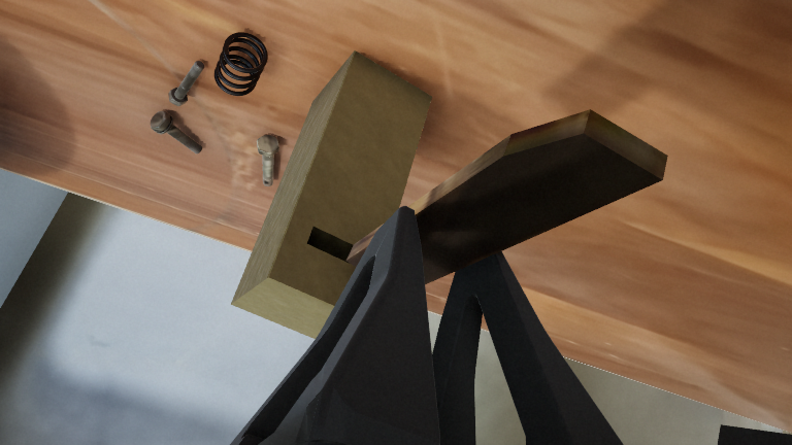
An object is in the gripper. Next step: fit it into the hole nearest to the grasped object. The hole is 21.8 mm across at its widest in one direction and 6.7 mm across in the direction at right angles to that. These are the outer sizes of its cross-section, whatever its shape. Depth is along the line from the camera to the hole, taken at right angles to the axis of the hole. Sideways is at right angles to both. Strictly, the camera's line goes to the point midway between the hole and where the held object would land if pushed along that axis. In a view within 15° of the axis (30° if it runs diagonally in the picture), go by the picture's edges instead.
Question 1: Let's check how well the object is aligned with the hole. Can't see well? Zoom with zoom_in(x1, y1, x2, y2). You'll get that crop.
zoom_in(270, 105, 610, 445)
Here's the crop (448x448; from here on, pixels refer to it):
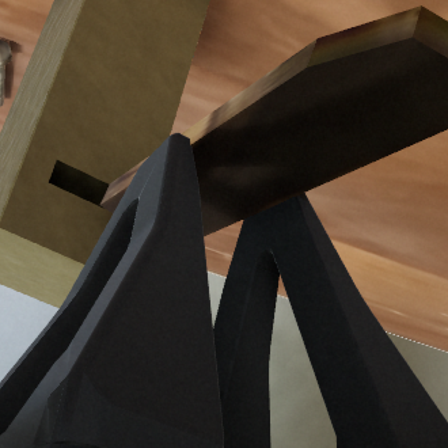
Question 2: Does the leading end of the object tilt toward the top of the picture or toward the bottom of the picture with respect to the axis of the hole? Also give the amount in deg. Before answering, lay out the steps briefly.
Leading end at x=140, y=217
50 mm back along its center line: x=261, y=151
If it were straight, that would be at x=264, y=154
The difference has a component of 3.8 px toward the top of the picture
At about 5.46 px/mm, that's 3.8 / 5.46 = 0.7 mm
Its back end leans asin(0.7 / 50) = 1° that way, so its leading end points toward the bottom of the picture
Final answer: Down, 1 degree
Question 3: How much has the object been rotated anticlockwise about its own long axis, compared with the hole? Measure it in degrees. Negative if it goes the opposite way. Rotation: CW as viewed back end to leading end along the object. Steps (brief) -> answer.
Across its leading end, its midline runs from x=103, y=195 to x=176, y=240
Matched to the hole, that would run from x=101, y=199 to x=178, y=235
So it's rolled about 7° clockwise
Final answer: -7
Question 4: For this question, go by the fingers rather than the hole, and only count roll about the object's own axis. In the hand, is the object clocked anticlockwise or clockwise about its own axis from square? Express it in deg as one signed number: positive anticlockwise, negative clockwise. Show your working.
Across its leading end, its midline runs from x=103, y=195 to x=176, y=240
Square in the fingers, that would run from x=101, y=199 to x=178, y=235
So it's rolled about 7° clockwise
Final answer: -7
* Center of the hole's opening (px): x=91, y=189
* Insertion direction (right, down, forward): [-0.48, 0.29, 0.83]
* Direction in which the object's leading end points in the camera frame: [-0.47, 0.31, 0.83]
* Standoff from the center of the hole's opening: 17.7 mm
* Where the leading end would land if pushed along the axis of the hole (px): x=108, y=234
